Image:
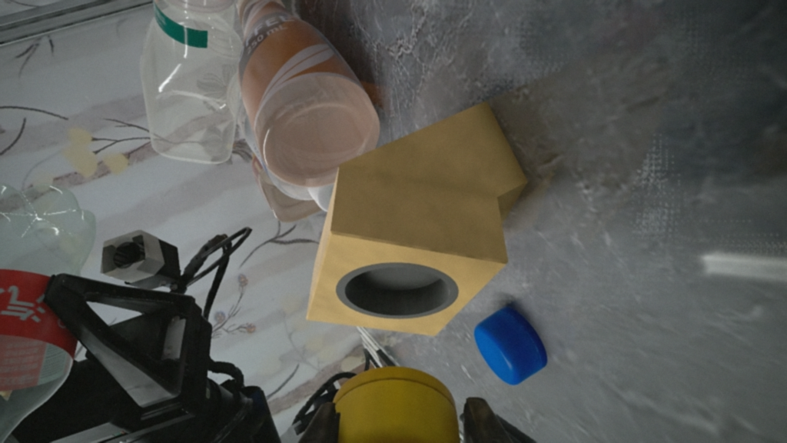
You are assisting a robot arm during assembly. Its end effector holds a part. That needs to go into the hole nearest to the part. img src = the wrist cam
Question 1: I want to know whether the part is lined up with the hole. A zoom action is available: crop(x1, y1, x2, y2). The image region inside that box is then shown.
crop(250, 143, 550, 443)
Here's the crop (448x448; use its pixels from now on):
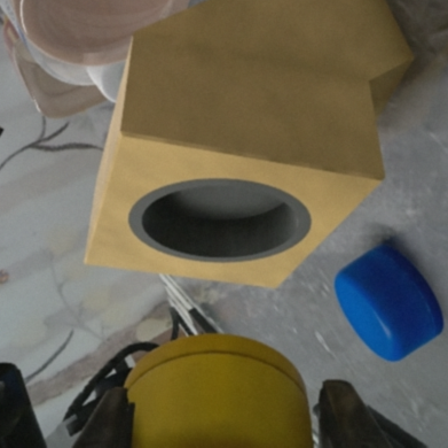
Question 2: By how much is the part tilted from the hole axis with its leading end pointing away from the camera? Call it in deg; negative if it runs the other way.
28
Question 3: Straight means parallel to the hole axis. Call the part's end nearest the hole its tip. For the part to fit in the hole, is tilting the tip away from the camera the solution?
No
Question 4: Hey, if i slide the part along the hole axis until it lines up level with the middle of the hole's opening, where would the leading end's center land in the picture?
[217, 203]
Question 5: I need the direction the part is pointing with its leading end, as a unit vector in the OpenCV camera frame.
[0.00, -0.43, 0.90]
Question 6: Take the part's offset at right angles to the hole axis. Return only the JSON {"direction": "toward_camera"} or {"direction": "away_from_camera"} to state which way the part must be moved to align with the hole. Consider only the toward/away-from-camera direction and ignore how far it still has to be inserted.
{"direction": "away_from_camera"}
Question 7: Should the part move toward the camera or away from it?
away
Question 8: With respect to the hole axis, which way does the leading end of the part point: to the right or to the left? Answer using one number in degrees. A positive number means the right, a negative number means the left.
-1
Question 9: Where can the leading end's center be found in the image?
[214, 401]
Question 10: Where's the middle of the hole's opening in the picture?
[219, 225]
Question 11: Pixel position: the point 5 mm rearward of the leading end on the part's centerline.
[214, 428]
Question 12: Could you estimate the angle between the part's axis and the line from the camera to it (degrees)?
51 degrees
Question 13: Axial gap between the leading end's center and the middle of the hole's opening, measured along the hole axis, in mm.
36.7 mm
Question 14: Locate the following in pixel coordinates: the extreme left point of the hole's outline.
[141, 224]
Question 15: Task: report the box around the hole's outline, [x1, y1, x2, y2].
[142, 185, 297, 257]
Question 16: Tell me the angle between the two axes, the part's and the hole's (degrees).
28 degrees
